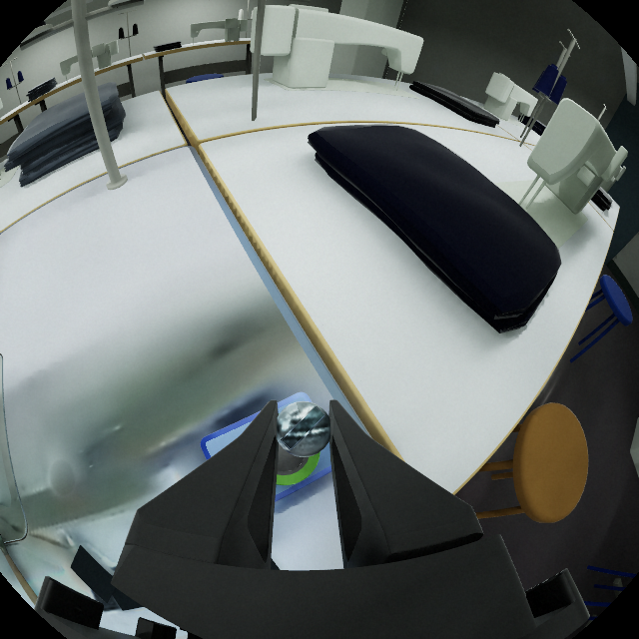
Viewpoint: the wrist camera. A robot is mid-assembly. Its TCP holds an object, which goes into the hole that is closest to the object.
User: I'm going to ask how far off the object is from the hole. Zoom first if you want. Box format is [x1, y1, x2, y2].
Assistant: [220, 380, 360, 520]
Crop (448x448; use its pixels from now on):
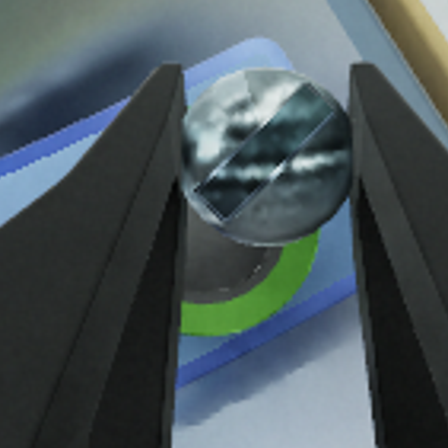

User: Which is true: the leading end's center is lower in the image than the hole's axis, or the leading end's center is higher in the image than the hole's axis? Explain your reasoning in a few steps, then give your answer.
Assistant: Leading end at (266, 162), hole at (202, 220)
Gap along the axis ≈ 23.8 mm
Pushed straight in, it lands at (253, 181)
Its miss has a component of 41.0 px toward the top of the picture
Scale that way ≈ 6.13 px/mm
Offset = 41.0 / 6.13 = 6.7 mm
Answer: Higher

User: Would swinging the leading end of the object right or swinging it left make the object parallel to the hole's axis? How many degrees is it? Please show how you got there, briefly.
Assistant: Leading end at (266, 162)
10 mm back along its center line: (266, 153)
If it were straight, that would be at (274, 152)
The difference has a component of 7.3 px left
At about 8.03 px/mm, that's 7.3 / 8.03 = 0.9 mm
Its back end leans asin(0.9 / 10) = 5° that way, so its leading end points right
Answer: Left, 5°
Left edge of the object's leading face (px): (181, 159)
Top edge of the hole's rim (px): (204, 147)
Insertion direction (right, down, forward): [-0.14, 0.50, 0.86]
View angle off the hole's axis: 4°
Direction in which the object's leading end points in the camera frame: [-0.05, 0.49, 0.87]
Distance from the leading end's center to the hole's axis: 10.5 mm
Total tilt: 5°
